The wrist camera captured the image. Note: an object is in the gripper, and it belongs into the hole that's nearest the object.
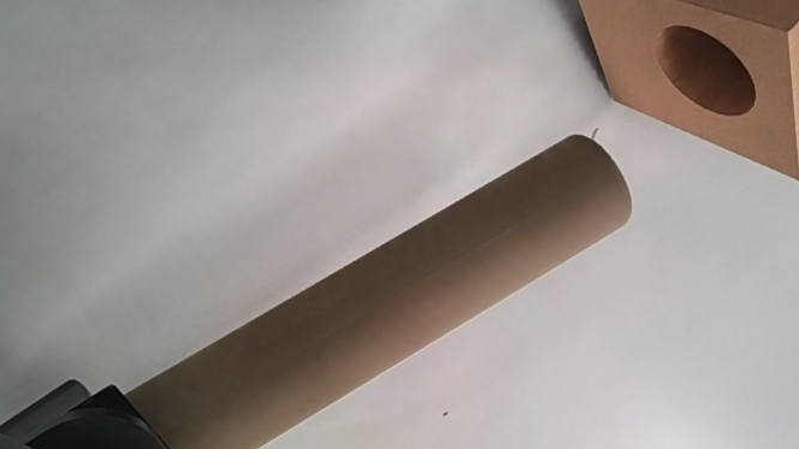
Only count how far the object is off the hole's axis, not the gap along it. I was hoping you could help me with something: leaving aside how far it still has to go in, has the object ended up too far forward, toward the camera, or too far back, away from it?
back

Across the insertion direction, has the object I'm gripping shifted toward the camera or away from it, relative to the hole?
It has shifted away from the camera.

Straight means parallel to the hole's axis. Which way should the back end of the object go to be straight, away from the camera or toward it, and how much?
Away from the camera, 2 degrees.

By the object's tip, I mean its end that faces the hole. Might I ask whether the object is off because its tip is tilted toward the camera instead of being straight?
No

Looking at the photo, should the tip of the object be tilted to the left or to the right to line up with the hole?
To the left.

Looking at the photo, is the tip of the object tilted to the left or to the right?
To the right.
